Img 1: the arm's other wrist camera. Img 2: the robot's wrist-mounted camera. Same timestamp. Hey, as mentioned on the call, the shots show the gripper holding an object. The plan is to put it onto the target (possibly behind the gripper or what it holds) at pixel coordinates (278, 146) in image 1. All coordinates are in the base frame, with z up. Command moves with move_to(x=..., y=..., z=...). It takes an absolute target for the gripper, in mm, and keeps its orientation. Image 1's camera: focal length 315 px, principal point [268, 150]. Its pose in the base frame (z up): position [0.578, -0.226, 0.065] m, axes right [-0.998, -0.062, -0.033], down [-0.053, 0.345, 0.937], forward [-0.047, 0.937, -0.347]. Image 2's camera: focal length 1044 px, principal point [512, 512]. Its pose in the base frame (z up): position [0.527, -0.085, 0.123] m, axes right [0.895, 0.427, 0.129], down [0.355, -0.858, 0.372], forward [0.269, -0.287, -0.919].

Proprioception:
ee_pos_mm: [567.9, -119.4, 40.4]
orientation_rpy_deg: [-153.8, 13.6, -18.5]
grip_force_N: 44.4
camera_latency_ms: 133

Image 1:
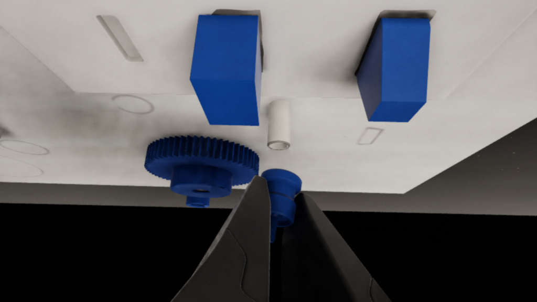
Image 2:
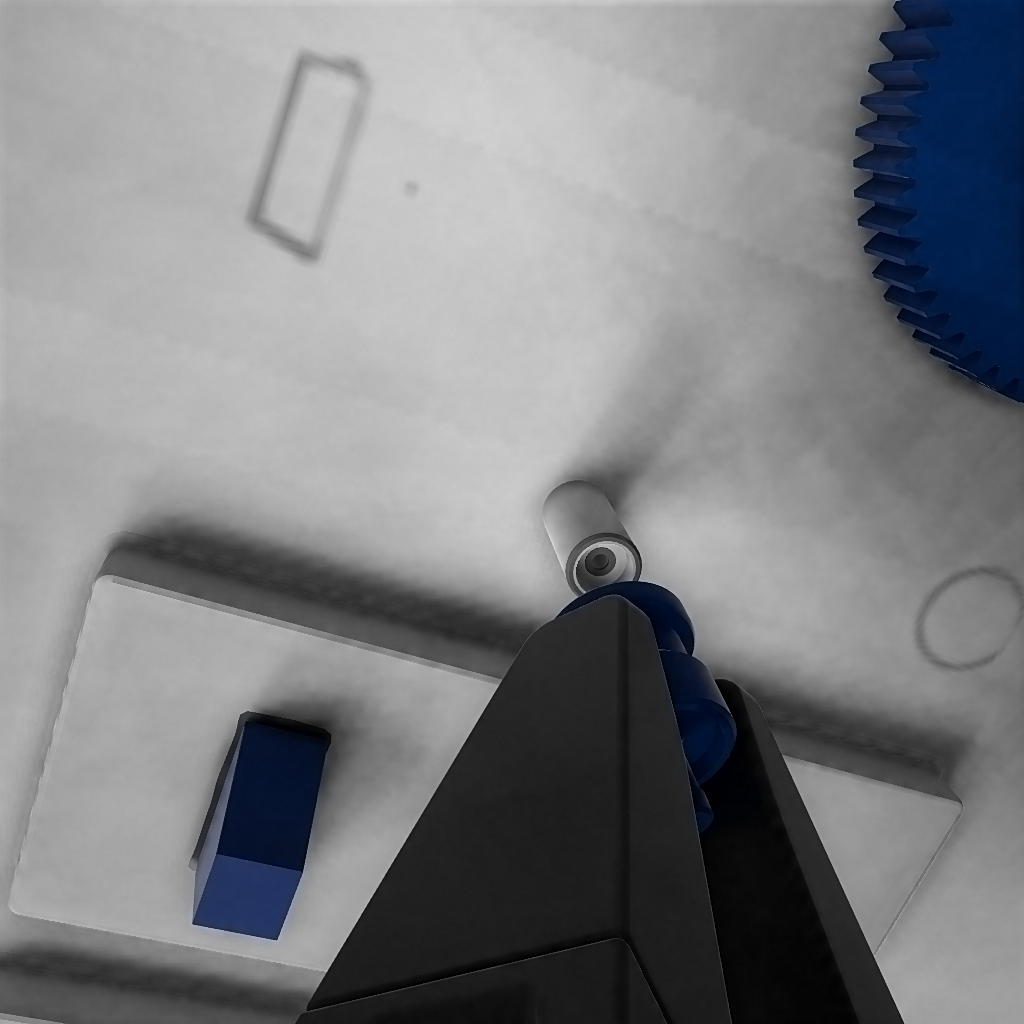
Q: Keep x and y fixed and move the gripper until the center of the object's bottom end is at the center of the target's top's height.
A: move_to(x=567.9, y=-119.4, z=27.8)

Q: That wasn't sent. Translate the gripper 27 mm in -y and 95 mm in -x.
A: move_to(x=472.9, y=-146.4, z=40.4)
